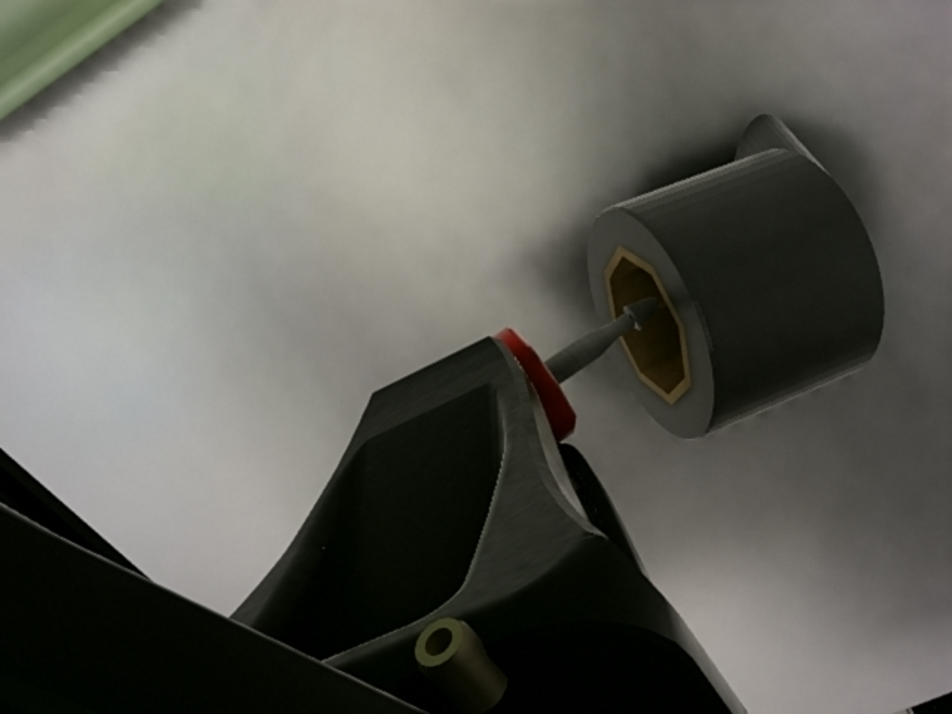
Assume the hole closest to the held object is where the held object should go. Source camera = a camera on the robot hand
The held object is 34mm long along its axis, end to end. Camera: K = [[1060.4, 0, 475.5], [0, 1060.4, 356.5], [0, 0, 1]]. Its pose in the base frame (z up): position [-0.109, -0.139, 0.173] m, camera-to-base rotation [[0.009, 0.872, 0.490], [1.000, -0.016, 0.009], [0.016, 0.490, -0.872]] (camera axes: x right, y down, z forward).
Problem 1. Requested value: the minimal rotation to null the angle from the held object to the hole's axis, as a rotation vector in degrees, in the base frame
[-1, -6, -15]

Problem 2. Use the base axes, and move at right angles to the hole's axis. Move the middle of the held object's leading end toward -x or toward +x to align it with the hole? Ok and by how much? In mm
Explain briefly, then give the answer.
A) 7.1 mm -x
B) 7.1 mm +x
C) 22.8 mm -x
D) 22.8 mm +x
Move toward the bottom of the picture ≈ 2.7 mm, along [0.80, 0.35, 0.48]
Move away from the viewer ≈ 8.7 mm, along [0.57, -0.20, -0.80]
x: 2.7 × 0.8 + 8.7 × 0.57 = 7.1 mm
Answer: B

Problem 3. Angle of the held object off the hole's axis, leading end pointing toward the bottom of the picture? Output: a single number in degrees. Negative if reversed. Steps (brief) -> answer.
Leading end at x=657, y=301
20 mm back along its center line: x=543, y=378
If it were straight, that would be at x=533, y=349
The difference has a component of 30.7 px toward the bottom of the picture
At about 7.05 px/mm, that's 30.7 / 7.05 = 4.4 mm
Its tail end leans asin(4.4 / 20) = 13° that way, so its leading end points toward the top of the picture
Answer: -13

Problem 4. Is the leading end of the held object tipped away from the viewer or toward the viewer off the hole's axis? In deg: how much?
Toward, 10°

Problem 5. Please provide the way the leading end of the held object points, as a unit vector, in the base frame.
[-0.44, 0.84, -0.32]

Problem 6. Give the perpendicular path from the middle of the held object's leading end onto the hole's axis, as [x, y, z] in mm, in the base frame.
[7.1, -0.8, -5.6]

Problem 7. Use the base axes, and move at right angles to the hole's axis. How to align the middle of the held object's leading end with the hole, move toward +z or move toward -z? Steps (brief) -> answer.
Move toward the bottom of the picture ≈ 2.7 mm, along [0.80, 0.35, 0.48]
Move away from the viewer ≈ 8.7 mm, along [0.57, -0.20, -0.80]
z: 2.7 × 0.48 + 8.7 × -0.8 = -5.7 mm
Answer: -z

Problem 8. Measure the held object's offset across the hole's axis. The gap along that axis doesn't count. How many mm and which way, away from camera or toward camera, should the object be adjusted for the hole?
8.7 mm away from the camera.

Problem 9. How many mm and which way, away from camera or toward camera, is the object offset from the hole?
8.7 mm toward the camera.

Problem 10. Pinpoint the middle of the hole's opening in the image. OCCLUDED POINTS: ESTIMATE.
x=645, y=326

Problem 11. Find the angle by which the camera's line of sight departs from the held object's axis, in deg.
76°

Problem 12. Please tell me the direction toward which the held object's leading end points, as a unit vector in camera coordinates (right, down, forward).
[0.83, -0.56, 0.07]

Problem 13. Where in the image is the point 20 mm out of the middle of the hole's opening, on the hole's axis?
x=528, y=372

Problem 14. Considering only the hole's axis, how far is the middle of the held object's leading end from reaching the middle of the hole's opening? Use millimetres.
0.6 mm

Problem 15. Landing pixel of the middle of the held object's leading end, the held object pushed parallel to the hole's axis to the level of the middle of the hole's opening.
x=660, y=300
